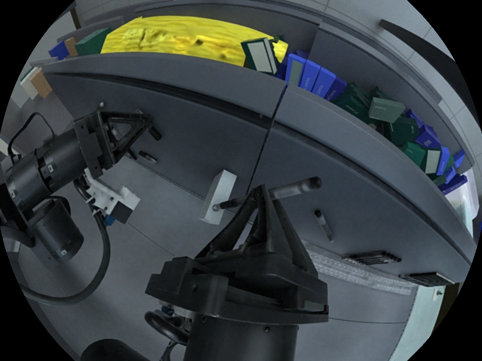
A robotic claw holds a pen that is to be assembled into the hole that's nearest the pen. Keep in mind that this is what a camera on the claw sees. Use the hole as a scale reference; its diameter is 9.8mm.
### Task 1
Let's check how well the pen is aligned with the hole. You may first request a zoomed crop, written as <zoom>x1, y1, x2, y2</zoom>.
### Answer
<zoom>160, 170, 260, 270</zoom>
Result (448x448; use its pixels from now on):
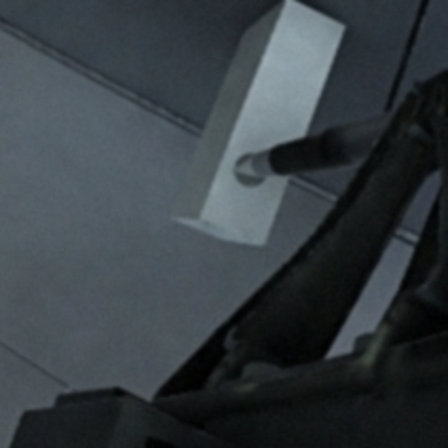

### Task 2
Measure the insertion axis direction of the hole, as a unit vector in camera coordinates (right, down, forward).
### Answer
[-0.41, 0.20, 0.89]

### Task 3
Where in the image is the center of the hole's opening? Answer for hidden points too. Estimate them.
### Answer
[250, 170]

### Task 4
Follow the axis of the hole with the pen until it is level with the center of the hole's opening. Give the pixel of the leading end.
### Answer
[227, 172]

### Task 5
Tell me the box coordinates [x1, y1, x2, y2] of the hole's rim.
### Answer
[234, 153, 267, 187]

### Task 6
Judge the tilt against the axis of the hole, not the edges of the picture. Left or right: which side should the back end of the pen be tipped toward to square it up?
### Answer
Left

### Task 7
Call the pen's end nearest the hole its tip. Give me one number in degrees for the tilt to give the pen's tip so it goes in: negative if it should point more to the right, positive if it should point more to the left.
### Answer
-16°

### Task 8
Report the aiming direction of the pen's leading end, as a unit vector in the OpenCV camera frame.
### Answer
[-0.65, 0.24, 0.72]

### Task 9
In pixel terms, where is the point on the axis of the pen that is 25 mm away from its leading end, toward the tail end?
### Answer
[284, 159]

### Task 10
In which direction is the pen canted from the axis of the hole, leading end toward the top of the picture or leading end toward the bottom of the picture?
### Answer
down

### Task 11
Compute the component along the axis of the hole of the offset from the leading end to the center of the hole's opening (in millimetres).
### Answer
6.8

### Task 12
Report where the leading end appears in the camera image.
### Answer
[233, 171]
